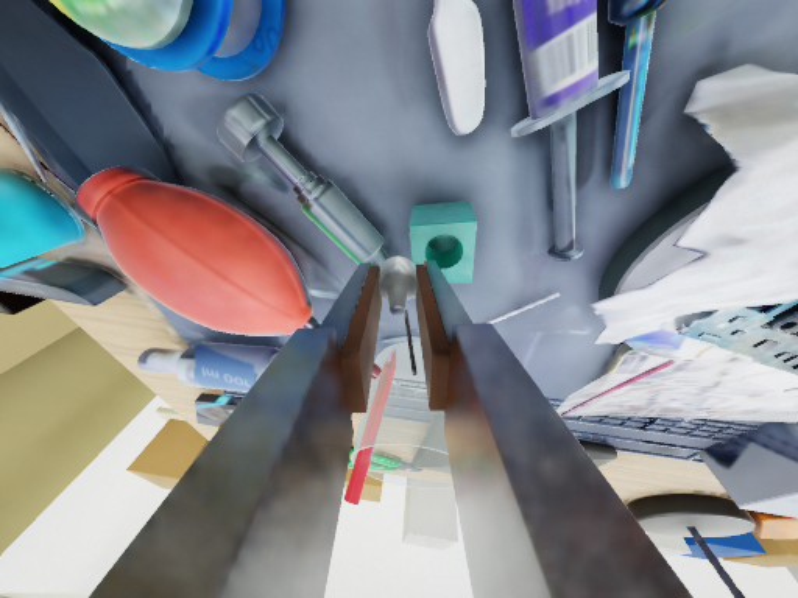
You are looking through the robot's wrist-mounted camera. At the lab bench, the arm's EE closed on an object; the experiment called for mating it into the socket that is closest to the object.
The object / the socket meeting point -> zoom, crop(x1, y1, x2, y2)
crop(250, 130, 490, 370)
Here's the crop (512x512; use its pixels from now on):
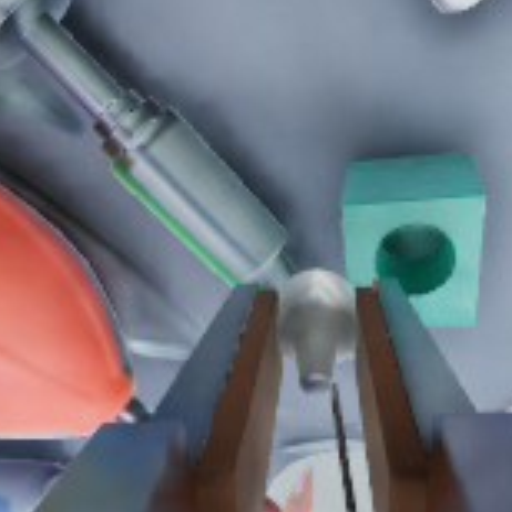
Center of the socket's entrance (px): (414, 261)
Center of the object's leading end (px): (317, 303)
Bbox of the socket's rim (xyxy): [373, 223, 456, 296]
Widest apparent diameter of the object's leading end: 78 px
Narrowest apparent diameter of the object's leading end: 64 px
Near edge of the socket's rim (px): (419, 222)
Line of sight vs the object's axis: 33.6 deg
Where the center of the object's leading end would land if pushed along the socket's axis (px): (330, 244)
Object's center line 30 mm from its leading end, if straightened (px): (287, 435)
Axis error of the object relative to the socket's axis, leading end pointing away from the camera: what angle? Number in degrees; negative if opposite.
-1.6
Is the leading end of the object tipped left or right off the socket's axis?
Left
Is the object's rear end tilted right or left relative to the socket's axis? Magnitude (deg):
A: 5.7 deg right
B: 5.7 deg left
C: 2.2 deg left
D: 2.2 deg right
A
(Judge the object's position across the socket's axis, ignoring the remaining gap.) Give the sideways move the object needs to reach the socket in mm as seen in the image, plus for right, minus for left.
+16.9 mm
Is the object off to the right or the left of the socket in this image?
The left
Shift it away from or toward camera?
Away
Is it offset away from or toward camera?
Toward
